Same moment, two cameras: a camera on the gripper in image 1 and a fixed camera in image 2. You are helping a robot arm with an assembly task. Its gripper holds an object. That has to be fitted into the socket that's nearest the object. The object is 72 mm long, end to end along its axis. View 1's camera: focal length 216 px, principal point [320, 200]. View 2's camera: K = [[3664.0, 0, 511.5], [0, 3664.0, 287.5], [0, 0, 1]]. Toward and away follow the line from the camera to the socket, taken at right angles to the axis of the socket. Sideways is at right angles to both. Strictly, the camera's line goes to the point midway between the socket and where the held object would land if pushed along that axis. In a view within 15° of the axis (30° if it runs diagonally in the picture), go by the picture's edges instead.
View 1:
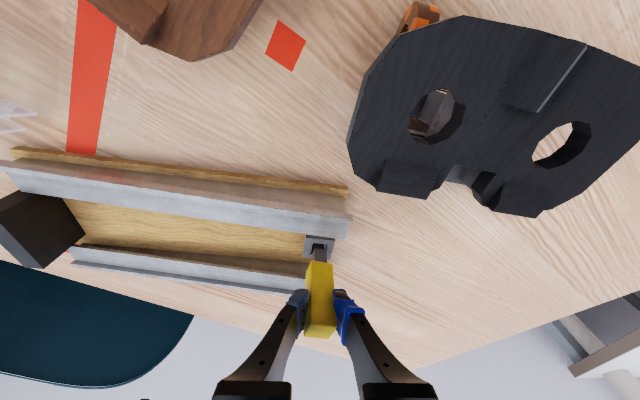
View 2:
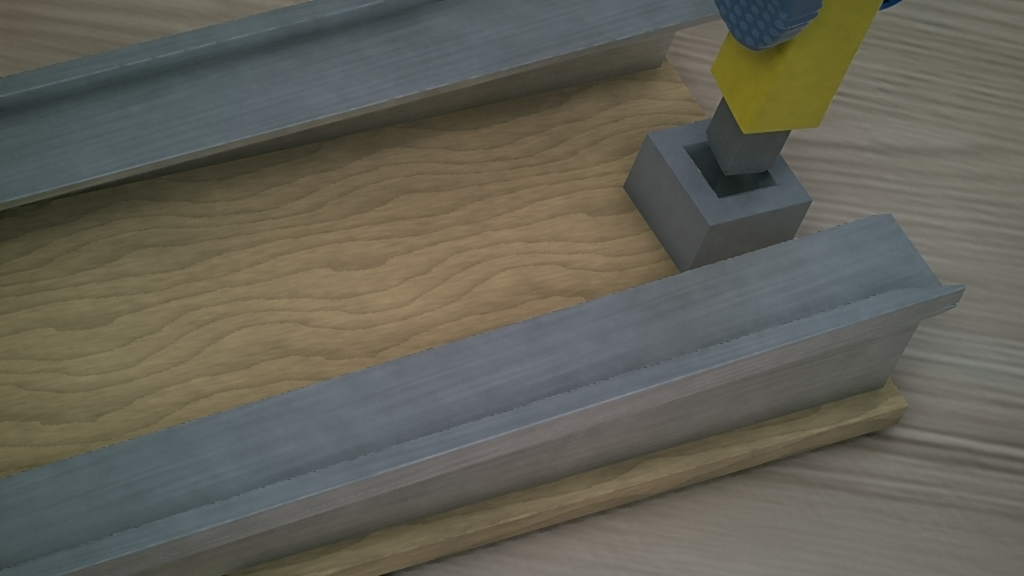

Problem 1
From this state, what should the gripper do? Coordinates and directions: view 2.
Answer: Twist the object 8 degrees counterclockwise, as seen from its rear end. Then push it straight in.
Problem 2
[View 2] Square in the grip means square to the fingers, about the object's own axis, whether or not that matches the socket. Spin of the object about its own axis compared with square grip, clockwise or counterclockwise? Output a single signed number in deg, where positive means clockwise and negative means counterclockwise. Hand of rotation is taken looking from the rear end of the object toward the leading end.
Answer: +14
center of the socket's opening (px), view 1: [318, 249]
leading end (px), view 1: [318, 251]
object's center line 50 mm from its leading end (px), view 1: [319, 302]
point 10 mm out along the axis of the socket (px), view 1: [318, 257]
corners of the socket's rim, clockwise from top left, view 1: [311, 243], [327, 244], [324, 255], [309, 253]
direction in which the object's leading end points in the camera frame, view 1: [-0.02, -0.59, 0.81]
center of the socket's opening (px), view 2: [730, 166]
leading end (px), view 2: [735, 157]
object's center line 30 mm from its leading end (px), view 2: [781, 63]
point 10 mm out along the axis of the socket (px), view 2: [745, 135]
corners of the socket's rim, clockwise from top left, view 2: [685, 147], [740, 134], [775, 184], [719, 197]
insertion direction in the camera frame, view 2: [-0.28, 0.64, 0.72]
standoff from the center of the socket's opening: 2.8 mm
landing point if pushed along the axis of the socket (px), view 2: [731, 166]
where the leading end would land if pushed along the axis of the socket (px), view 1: [318, 249]
